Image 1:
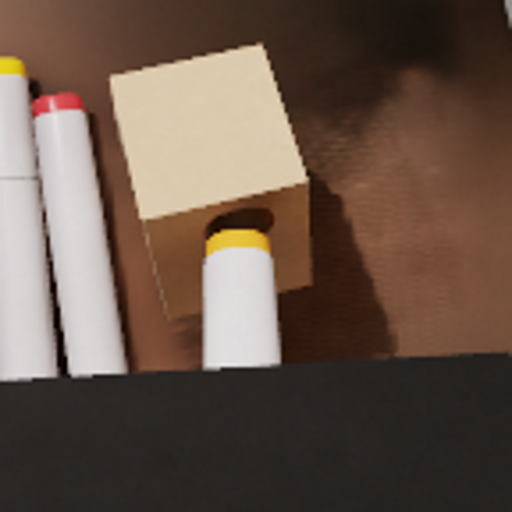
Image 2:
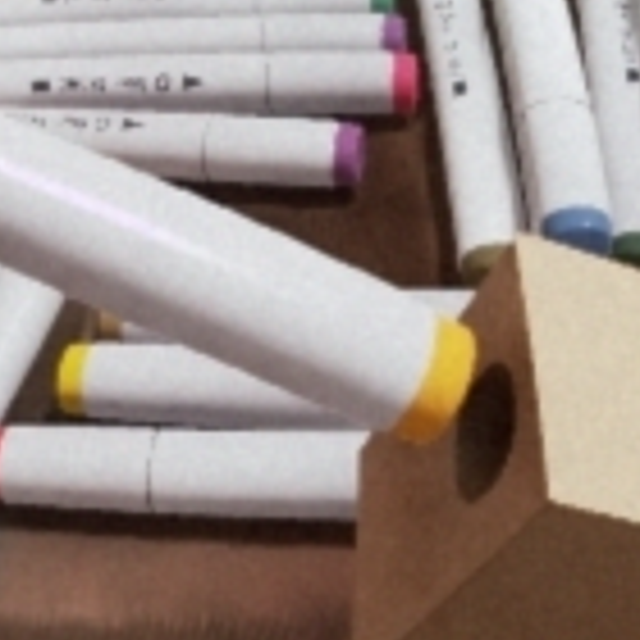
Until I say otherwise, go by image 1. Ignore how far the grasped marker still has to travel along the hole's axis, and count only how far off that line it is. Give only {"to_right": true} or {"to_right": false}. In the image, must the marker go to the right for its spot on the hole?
{"to_right": true}
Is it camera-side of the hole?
Yes.
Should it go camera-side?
No.
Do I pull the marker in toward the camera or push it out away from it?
Push it out away from the camera, 4 mm.
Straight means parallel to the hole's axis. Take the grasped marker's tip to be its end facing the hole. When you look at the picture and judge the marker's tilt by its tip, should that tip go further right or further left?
The tip should go further left.
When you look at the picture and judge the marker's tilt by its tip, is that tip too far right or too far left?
The tip is too far right.
